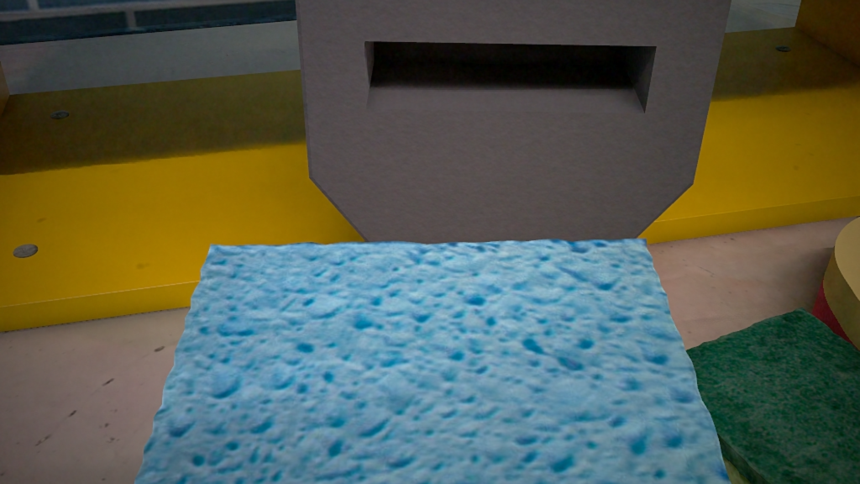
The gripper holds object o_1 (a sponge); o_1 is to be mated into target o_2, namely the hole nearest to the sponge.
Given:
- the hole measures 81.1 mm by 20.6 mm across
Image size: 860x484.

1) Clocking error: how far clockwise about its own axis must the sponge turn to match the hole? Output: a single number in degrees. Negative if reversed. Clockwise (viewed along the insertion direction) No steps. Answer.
1
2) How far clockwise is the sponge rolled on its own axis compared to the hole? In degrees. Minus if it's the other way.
-1
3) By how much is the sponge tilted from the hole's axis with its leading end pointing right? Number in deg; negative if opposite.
-1
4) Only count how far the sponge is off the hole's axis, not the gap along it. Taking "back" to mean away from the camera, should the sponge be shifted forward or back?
back
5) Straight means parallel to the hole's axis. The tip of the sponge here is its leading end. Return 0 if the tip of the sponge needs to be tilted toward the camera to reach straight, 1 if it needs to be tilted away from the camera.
1
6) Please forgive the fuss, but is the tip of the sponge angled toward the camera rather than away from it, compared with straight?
Yes
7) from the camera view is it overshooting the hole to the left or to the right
to the left
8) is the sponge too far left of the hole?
yes
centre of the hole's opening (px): (507, 78)
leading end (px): (427, 270)
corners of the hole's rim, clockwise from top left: (363, 41), (656, 45), (645, 113), (365, 109)
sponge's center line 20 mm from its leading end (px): (428, 349)
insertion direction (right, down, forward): [0.02, -0.56, 0.83]
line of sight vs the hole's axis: 24 deg
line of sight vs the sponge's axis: 39 deg
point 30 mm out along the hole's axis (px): (514, 126)
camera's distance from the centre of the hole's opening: 25.1 cm
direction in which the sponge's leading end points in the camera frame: [-0.01, -0.60, 0.80]
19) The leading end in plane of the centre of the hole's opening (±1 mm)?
no
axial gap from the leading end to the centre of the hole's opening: 106 mm
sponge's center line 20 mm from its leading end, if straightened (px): (425, 344)
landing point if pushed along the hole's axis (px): (434, 45)
